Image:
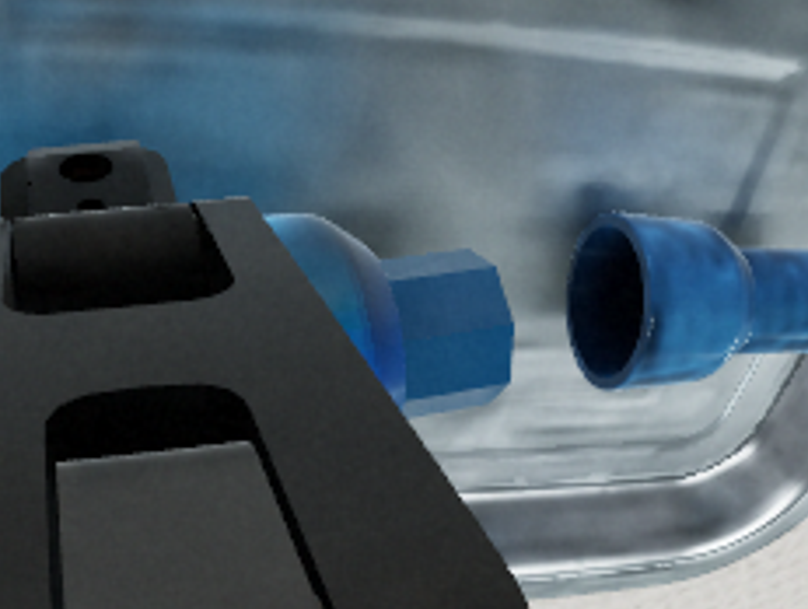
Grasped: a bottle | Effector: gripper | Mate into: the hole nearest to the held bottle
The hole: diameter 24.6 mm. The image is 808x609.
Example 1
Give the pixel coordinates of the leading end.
[479, 326]

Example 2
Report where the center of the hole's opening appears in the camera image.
[605, 301]

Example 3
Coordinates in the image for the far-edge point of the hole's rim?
[570, 302]

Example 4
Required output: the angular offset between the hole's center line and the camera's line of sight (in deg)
60°

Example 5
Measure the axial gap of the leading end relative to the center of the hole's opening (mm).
25 mm

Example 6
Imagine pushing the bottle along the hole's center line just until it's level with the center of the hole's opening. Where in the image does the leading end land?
[619, 325]

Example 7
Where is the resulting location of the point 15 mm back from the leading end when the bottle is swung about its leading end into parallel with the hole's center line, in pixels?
[384, 325]

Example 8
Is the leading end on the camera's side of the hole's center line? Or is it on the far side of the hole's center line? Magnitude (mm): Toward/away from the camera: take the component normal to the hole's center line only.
camera's side, 5 mm

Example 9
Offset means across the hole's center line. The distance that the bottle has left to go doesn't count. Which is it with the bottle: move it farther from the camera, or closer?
Move it farther from the camera, 5 mm.

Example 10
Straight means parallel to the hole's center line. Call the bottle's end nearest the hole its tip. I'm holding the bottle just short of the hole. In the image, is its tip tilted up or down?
Up

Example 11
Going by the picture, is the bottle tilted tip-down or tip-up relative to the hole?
tip-up

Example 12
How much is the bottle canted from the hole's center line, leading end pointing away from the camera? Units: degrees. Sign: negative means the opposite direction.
3
